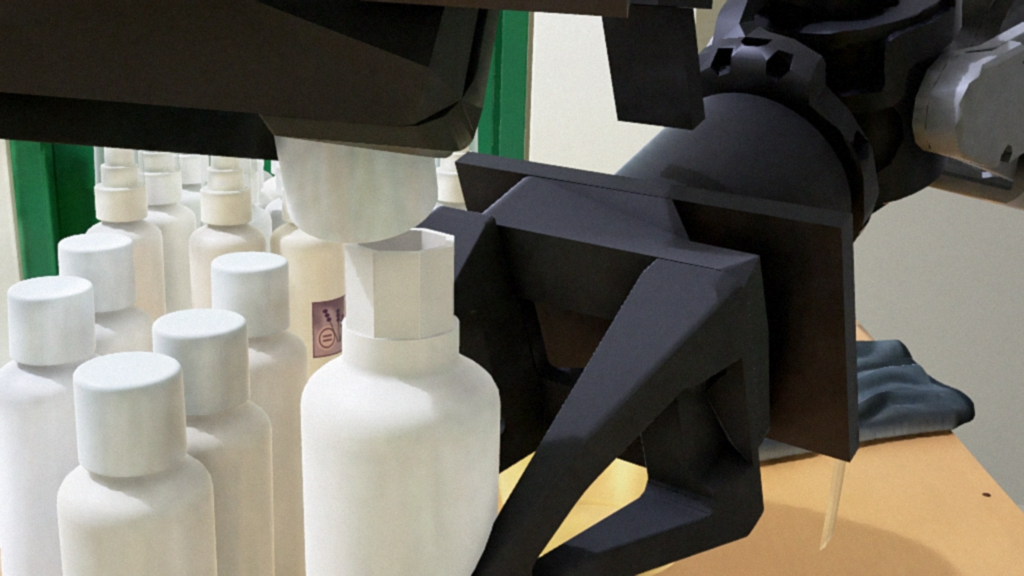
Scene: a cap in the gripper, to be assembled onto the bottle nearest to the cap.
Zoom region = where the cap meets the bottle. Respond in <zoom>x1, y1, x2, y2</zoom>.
<zoom>180, 30, 510, 360</zoom>
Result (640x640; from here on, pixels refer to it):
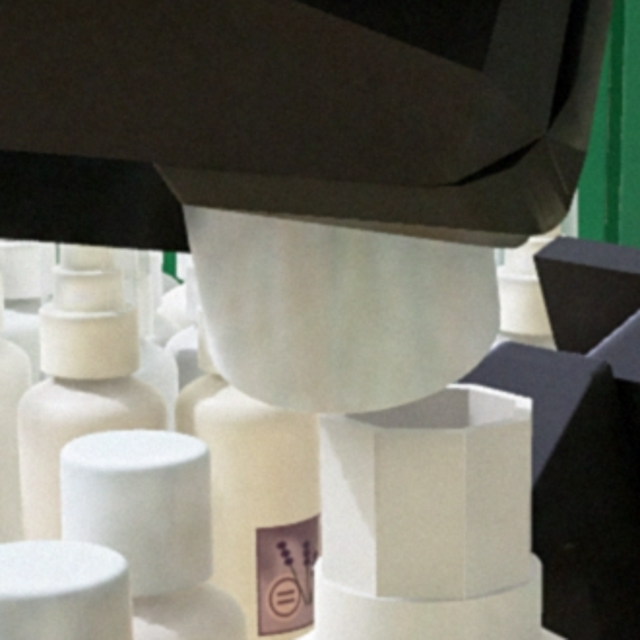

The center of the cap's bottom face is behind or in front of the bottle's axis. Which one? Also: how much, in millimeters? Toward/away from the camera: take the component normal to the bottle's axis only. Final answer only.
In front, 6 mm

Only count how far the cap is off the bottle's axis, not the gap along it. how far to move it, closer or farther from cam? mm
farther, 6 mm

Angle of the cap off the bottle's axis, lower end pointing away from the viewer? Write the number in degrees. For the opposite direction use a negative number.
22

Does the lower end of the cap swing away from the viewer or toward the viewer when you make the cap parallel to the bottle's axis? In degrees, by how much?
Toward, 22 degrees

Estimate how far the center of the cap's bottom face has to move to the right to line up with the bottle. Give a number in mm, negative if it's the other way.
6

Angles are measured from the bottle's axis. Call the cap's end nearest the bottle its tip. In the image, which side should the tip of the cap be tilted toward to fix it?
Left

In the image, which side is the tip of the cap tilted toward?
Right

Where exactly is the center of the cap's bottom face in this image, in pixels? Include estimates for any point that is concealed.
[356, 330]

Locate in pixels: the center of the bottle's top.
[428, 406]

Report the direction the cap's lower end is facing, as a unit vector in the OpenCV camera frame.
[0.04, 0.78, 0.62]

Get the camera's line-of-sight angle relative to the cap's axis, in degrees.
57 degrees

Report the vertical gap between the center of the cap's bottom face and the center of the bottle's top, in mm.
8 mm

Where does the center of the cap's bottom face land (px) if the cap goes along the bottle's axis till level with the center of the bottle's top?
[356, 423]

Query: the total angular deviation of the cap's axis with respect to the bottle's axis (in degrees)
23 degrees

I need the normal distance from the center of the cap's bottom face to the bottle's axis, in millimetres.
9 mm
